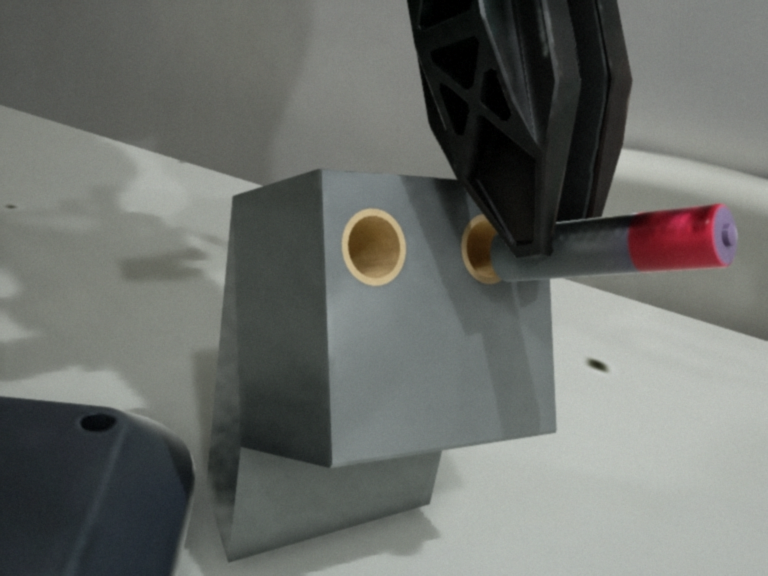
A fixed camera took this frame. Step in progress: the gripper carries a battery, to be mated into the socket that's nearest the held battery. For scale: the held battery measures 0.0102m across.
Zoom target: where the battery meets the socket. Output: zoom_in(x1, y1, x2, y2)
zoom_in(400, 120, 670, 390)
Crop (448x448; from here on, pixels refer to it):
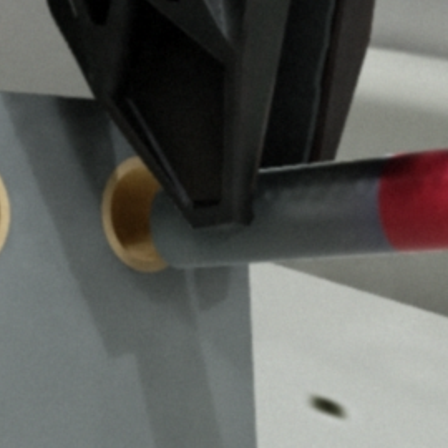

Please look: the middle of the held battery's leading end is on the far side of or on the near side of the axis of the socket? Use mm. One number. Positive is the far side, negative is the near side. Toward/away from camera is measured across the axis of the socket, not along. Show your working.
Leading end at (171,224), socket at (146,213)
Gap along the axis ≈ 4.3 mm
Pushed straight in, it lands at (146,227)
Its miss has a component of 1.9 px to the near side
Scale that way ≈ 6.28 px/mm
Offset = 1.9 / 6.28 = 0.3 mm
Final answer: -0.3

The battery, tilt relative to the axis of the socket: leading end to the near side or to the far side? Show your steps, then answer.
If it were straight, the battery would be seen about 43° from end-on
It's seen about 55° from end-on
Its tail end leans 55 - 43 = 12° to the far side, so its leading end points to the near side
Final answer: near side

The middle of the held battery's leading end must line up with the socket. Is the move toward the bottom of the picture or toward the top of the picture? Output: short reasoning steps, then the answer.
Leading end at (171,224), socket at (146,213)
Gap along the axis ≈ 4.3 mm
Pushed straight in, it lands at (146,227)
Its miss has a component of 13.5 px toward the bottom of the picture
Scale that way ≈ 8.39 px/mm
Offset = 13.5 / 8.39 = 1.6 mm
Final answer: up

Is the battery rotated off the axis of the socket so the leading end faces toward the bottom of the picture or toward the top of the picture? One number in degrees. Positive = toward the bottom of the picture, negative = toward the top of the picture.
-1
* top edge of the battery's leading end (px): (166,180)
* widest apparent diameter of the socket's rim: 95 px
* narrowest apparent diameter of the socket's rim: 71 px
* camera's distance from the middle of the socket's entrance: 17.2 cm
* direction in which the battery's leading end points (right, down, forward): [-0.73, 0.05, 0.69]
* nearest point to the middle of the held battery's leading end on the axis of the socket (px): (171,210)
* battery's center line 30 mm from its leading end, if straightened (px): (377,201)
